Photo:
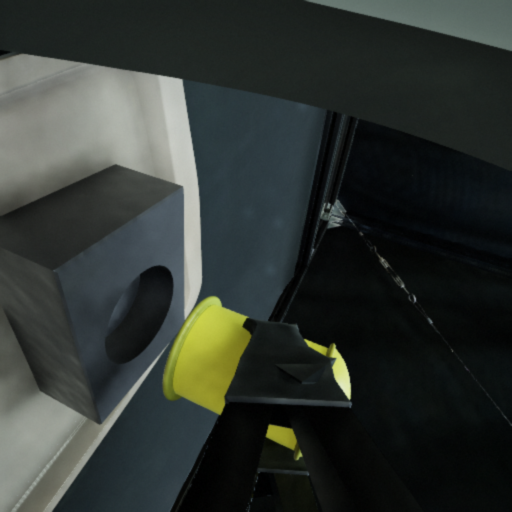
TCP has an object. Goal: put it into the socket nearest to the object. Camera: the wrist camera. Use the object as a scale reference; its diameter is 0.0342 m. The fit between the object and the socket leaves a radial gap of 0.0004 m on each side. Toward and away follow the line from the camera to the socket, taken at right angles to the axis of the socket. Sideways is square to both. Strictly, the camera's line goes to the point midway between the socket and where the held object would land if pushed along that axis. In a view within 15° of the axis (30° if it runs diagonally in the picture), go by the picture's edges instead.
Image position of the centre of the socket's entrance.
x=143, y=314
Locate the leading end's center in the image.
x=193, y=345
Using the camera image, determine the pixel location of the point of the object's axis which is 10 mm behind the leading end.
x=221, y=357
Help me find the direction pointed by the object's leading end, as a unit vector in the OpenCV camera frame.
[-0.91, -0.31, 0.26]
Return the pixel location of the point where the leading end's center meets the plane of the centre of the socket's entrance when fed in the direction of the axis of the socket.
x=139, y=321
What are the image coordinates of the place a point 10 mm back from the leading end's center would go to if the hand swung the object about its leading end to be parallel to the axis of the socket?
x=221, y=358
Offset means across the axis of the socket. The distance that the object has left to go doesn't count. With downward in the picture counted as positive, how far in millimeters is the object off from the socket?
+2.6 mm
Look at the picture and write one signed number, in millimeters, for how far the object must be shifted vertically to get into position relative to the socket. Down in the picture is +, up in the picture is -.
-2.6 mm
